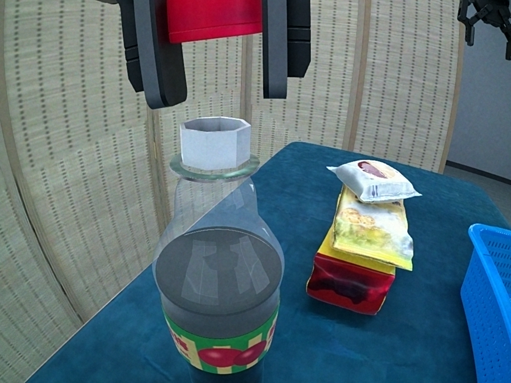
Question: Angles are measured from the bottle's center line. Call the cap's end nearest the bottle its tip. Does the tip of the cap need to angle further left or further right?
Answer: Further left
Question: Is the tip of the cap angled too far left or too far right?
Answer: Too far right
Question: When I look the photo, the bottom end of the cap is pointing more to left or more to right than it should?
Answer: right
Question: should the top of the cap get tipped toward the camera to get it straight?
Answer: no
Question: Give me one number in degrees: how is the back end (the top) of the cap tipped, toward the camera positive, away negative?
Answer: +9°
